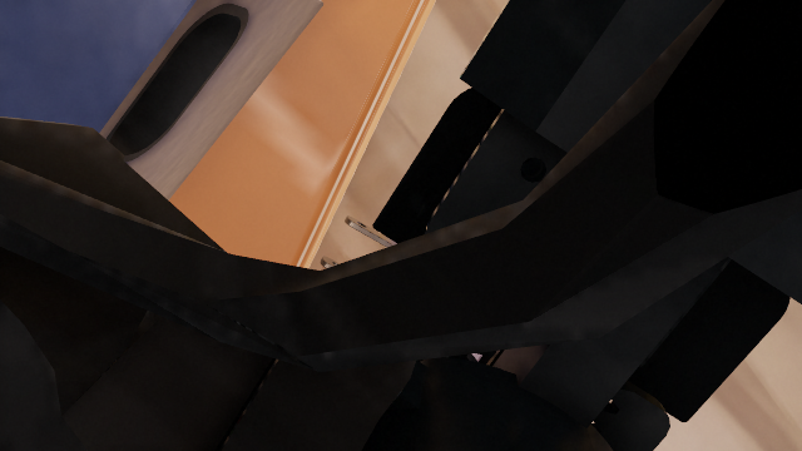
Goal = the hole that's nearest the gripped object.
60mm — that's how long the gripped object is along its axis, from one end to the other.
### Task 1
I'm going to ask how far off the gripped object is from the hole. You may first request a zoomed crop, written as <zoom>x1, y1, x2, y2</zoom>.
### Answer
<zoom>70, 0, 440, 370</zoom>
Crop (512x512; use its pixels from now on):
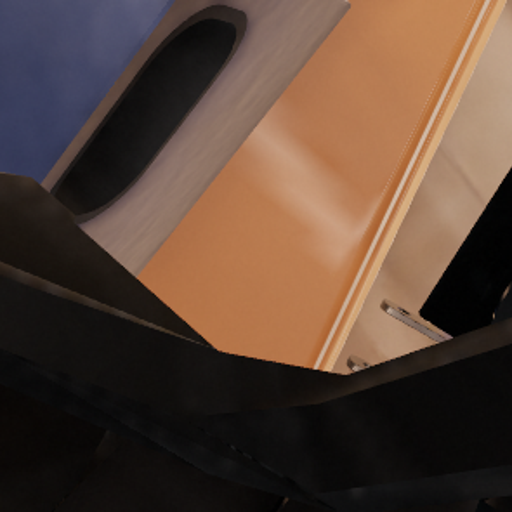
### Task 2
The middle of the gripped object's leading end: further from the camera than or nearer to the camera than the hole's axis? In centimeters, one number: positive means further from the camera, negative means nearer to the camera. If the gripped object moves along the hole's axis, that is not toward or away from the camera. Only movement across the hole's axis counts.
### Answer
0.7
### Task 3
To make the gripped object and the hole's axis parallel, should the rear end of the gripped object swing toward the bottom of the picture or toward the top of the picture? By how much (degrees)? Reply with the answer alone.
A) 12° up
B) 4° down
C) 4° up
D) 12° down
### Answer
D
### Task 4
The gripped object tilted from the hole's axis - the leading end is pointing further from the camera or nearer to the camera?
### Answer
nearer
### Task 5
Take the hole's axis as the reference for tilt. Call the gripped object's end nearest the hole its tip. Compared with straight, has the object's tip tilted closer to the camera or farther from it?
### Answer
Closer to the camera.
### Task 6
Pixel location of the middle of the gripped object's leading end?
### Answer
[364, 331]
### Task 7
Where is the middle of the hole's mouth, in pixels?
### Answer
[147, 121]
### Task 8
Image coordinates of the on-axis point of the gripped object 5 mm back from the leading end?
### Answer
[387, 344]
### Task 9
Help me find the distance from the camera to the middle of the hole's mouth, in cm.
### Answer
17.1 cm
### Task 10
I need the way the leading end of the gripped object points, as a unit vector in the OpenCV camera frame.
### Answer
[-0.85, -0.49, -0.20]
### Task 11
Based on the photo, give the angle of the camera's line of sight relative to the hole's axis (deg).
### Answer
73°
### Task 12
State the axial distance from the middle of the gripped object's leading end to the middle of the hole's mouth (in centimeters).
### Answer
5.3 cm
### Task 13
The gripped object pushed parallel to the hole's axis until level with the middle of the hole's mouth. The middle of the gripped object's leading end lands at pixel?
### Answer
[146, 140]
